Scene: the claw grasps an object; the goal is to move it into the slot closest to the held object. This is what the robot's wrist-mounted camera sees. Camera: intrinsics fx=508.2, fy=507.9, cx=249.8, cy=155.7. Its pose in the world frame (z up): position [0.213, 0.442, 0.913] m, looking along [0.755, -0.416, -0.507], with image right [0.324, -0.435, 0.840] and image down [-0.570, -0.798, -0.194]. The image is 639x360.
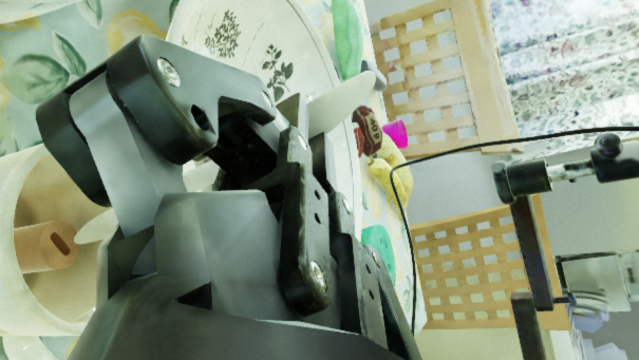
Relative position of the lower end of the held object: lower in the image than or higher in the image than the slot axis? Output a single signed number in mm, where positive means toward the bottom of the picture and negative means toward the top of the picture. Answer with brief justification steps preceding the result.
Leading end at (75, 241), slot at (60, 244)
Gap along the axis ≈ 10.2 mm
Pushed straight in, it lands at (61, 243)
Its miss has a component of 0.4 px toward the top of the picture
Scale that way ≈ 2.08 px/mm
Offset = 0.4 / 2.08 = 0.2 mm
Answer: -0.2
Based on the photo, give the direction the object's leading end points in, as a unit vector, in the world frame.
[-0.19, -0.15, -0.97]
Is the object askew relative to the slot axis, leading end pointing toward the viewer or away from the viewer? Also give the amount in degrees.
4 degrees toward
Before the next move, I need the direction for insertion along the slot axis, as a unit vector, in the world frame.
[0.00, 0.00, -1.00]
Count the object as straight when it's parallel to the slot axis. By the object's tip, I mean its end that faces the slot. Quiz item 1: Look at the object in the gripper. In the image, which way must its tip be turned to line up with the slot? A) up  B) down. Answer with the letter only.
A
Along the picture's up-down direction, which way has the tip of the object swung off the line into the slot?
Downward
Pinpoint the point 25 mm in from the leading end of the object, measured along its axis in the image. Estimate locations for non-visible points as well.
(112, 222)
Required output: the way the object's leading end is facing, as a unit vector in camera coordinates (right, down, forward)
[-0.81, 0.42, 0.41]
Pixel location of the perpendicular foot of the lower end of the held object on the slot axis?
(74, 241)
